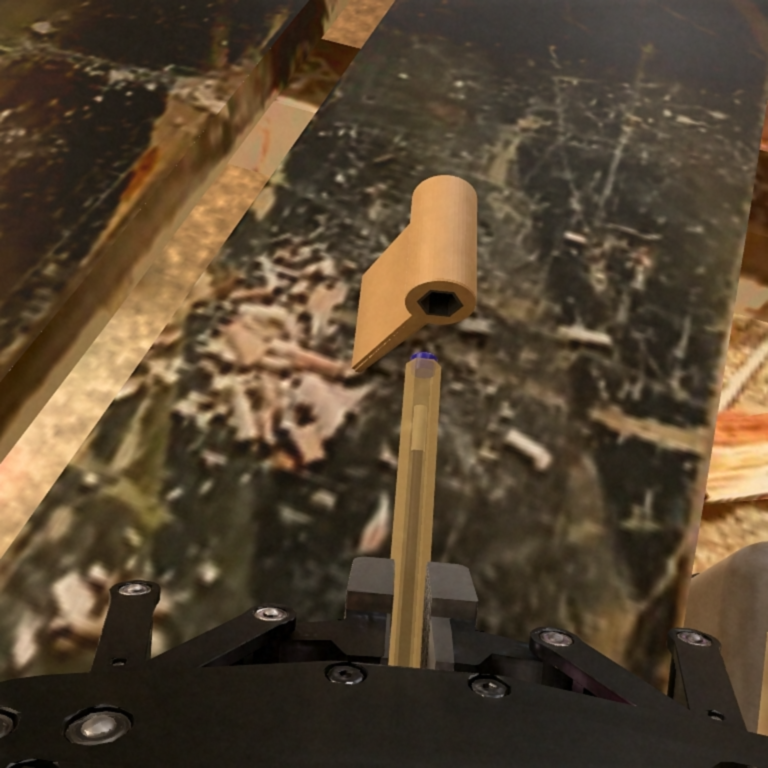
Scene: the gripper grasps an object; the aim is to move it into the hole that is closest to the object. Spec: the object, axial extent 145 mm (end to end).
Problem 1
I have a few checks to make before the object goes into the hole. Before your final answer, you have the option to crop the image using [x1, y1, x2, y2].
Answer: [270, 190, 600, 520]
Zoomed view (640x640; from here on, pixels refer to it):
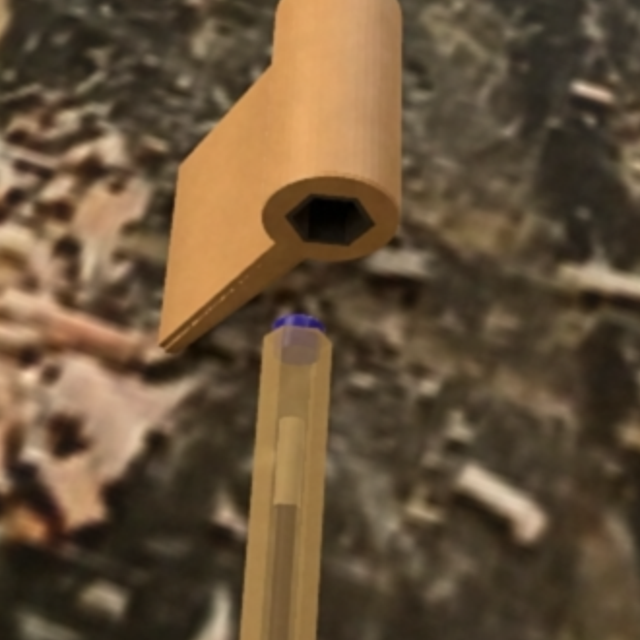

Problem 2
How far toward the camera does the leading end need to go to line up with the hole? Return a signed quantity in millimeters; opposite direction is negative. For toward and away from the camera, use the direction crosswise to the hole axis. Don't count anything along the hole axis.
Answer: -4.4
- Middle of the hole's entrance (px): (330, 220)
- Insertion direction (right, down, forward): [0.08, -0.86, 0.51]
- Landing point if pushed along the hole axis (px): (305, 197)

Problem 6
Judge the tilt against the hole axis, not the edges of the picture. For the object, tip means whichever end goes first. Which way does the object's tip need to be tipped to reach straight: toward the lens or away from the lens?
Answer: Away from the lens, by 7°.

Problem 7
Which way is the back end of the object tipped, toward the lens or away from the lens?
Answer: Away from the lens
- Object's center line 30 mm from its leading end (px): (281, 579)

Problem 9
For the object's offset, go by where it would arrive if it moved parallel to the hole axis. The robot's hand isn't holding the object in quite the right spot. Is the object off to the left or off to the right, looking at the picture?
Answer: It's off to the left.
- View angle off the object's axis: 63°
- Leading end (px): (299, 324)
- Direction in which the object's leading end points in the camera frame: [0.09, -0.91, 0.41]

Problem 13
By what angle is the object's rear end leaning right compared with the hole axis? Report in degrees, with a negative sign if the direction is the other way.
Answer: -1

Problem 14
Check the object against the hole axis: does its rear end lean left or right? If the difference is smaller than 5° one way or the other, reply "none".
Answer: none
